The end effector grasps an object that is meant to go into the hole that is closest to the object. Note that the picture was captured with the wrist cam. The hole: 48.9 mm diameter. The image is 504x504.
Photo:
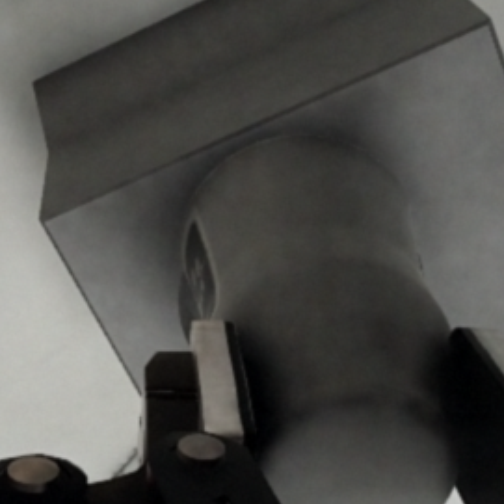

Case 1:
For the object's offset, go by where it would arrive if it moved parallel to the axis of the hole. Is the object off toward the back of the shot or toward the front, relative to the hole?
Toward the front
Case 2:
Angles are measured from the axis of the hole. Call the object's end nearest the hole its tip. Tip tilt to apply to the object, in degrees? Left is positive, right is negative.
+2°
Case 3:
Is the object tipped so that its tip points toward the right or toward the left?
Its tip points toward the right.
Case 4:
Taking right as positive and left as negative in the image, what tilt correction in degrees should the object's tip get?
-2°
